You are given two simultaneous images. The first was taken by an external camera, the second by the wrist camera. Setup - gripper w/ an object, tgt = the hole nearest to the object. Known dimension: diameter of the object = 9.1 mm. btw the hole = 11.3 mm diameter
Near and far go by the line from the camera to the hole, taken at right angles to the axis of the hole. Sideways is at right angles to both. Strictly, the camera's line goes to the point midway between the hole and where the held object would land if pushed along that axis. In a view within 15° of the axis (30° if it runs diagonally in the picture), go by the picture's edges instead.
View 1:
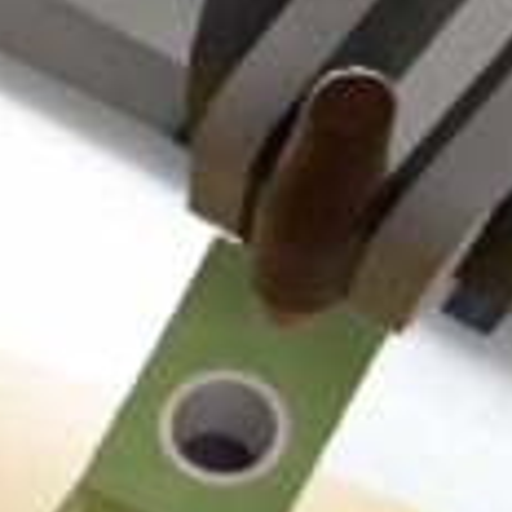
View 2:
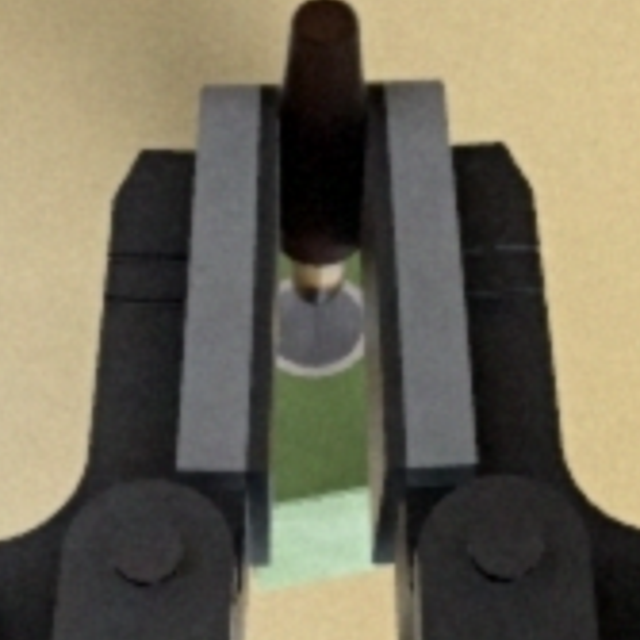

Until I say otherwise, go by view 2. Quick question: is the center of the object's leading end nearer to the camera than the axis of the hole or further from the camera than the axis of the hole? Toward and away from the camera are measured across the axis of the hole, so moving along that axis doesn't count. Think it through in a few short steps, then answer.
View 2: leading end at (317, 284), hole at (314, 324)
View 1: leading end at (291, 306), hole at (223, 426)
Let g be the gap along the axis, d the offset away from view 2's camera, and s the offset to the right in view 2
s ≈ 0.2 mm
In view 2 it looks 4.1 mm out along the axis: 0.46 g + 0.89 d = 4.1
In view 1 it looks 12.9 mm out along the axis: 0.25 g - 0.87 d + 0.43 s = 12.9
Solving: g = 24.0 mm, d = -7.8 mm
So: Nearer
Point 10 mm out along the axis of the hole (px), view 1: (228, 404)
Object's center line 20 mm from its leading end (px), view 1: (314, 230)
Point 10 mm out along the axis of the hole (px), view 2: (315, 283)
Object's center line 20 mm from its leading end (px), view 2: (320, 176)
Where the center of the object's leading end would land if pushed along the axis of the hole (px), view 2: (313, 384)
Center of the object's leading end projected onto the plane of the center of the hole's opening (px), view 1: (268, 374)
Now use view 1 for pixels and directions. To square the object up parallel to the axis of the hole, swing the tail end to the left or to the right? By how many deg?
0 deg
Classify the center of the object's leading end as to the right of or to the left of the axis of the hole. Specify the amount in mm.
3.1 mm right
